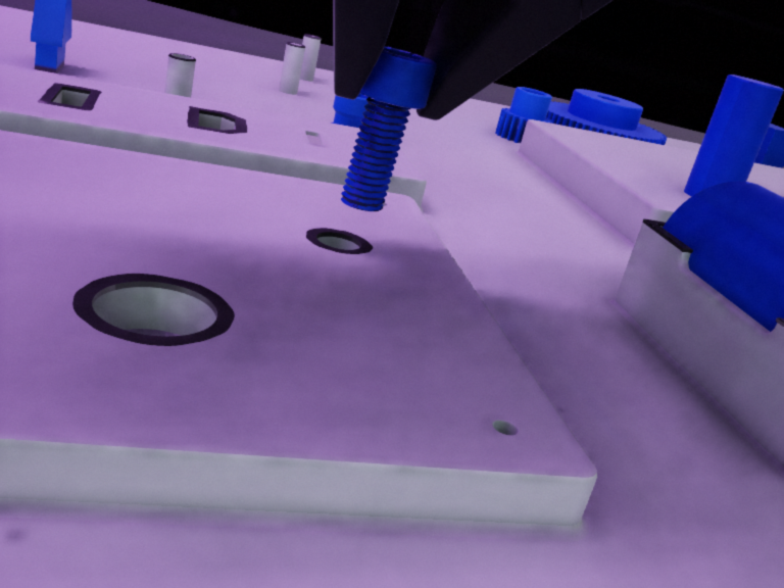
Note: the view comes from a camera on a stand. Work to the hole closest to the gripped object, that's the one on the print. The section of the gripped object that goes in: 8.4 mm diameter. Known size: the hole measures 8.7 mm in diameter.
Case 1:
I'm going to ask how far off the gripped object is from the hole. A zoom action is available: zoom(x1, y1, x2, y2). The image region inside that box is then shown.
zoom(180, 30, 480, 330)
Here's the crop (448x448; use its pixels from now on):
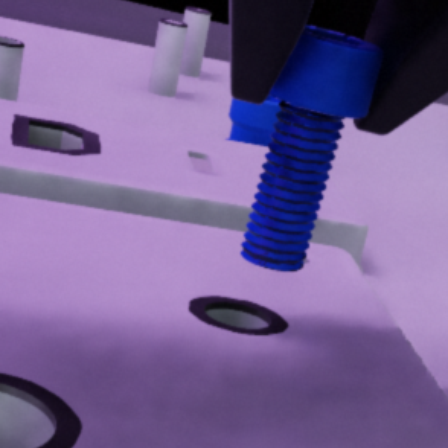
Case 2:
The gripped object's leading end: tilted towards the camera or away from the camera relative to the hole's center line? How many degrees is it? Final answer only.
0.6° towards
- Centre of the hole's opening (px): (237, 315)
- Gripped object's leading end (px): (271, 260)
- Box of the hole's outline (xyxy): [204, 302, 271, 328]
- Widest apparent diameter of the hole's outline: 68 px
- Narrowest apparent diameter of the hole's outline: 23 px
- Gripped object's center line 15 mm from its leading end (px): (300, 143)
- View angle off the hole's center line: 70.4°
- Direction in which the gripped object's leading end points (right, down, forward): [-0.25, 0.90, 0.37]
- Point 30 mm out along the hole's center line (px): (286, 83)
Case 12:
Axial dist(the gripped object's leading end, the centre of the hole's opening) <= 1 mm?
No
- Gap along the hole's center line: 8.5 mm
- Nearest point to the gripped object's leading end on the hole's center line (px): (251, 252)
